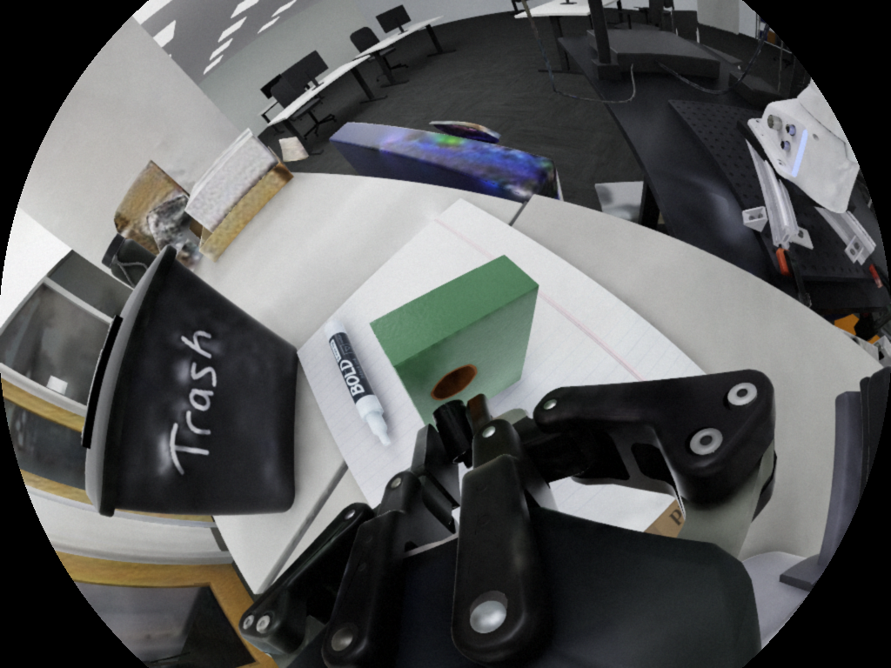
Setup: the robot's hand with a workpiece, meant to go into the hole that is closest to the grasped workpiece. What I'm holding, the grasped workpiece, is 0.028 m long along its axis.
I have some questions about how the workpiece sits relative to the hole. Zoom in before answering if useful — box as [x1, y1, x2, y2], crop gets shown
[380, 340, 510, 470]
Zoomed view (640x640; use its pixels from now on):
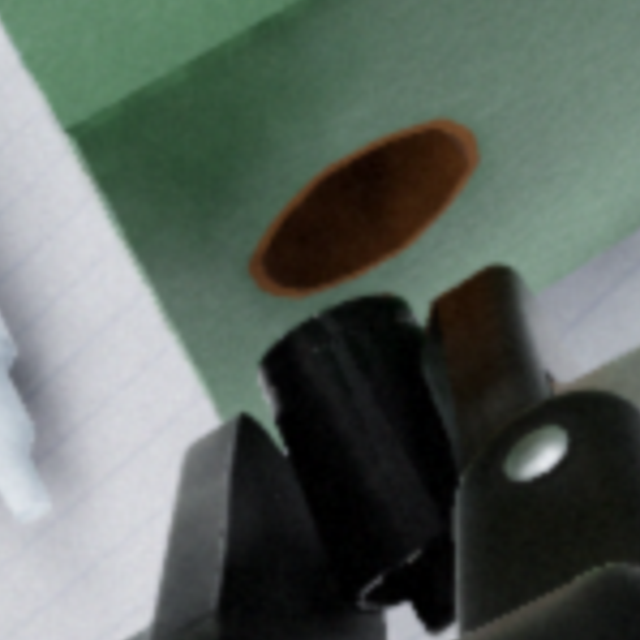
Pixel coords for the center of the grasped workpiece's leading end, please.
[332, 339]
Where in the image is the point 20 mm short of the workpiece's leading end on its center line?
[435, 534]
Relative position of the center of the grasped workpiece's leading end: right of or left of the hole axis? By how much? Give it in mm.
left, 9 mm
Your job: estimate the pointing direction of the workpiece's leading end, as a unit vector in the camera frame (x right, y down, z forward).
[-0.42, -0.71, 0.56]
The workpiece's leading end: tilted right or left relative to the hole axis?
right
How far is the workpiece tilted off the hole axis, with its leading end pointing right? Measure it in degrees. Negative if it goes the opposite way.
5
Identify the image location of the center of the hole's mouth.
[367, 212]
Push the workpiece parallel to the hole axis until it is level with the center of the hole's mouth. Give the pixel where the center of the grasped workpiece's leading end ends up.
[283, 264]
